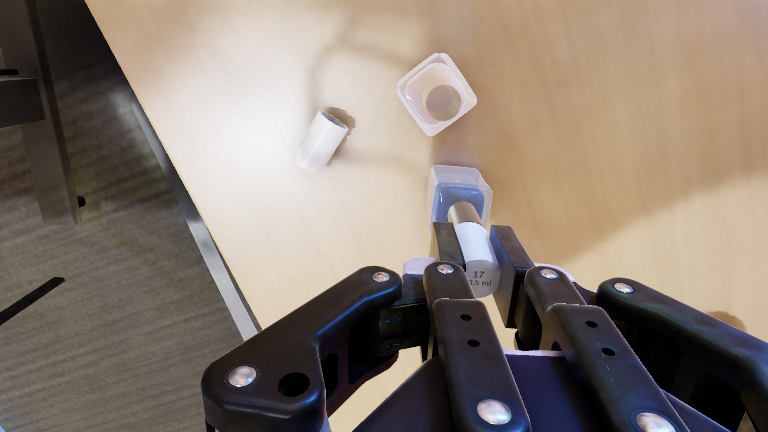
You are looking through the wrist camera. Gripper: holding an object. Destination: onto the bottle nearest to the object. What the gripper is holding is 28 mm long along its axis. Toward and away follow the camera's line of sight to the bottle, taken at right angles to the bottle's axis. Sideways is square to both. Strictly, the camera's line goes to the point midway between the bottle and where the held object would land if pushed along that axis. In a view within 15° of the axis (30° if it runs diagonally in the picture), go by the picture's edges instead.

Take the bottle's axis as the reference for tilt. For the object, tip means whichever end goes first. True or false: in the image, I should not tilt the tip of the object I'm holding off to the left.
False
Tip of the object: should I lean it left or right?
Left.
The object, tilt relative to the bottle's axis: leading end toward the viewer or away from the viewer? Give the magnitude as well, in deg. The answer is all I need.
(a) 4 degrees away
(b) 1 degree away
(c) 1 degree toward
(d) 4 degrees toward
d
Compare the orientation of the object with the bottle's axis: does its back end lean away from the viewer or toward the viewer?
Away
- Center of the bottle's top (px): (470, 235)
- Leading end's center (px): (467, 241)
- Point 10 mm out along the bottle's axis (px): (474, 245)
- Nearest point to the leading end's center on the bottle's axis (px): (471, 239)
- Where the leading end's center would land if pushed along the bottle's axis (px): (465, 237)
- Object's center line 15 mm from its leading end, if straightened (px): (473, 257)
